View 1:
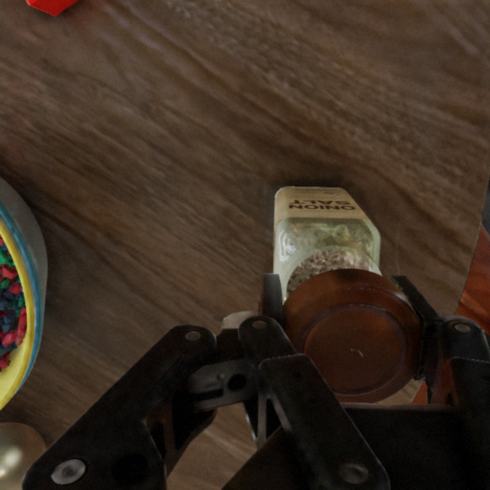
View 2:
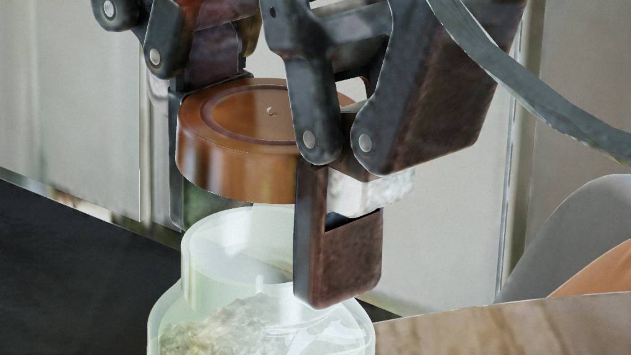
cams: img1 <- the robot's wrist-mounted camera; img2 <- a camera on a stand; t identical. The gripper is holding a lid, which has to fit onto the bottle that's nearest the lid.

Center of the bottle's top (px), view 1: [332, 293]
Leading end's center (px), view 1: [344, 329]
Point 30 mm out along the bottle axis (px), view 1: [345, 334]
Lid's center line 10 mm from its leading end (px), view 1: [350, 347]
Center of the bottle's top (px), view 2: [262, 246]
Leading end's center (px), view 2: [271, 162]
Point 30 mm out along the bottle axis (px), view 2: [264, 133]
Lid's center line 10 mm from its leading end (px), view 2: [273, 122]
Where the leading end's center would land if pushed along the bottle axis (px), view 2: [269, 239]
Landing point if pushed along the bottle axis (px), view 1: [336, 302]
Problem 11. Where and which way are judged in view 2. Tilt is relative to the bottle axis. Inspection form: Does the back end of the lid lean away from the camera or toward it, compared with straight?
The back end leans 4° away from the camera.
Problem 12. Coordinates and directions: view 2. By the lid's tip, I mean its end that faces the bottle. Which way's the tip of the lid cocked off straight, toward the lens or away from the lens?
Toward
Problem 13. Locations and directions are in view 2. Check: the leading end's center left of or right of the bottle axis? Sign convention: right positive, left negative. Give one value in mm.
1.6
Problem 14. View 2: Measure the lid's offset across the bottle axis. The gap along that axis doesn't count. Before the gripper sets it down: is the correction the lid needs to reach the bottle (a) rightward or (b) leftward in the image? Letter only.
b
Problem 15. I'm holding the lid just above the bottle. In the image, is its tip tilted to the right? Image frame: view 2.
No
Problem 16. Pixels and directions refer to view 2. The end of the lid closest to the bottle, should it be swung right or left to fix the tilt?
It should be swung right.
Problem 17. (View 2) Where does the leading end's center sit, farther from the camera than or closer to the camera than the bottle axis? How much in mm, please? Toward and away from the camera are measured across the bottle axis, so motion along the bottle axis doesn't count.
Farther, 3.4 mm
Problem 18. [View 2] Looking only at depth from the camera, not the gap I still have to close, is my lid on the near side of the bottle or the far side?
It's on the far side.
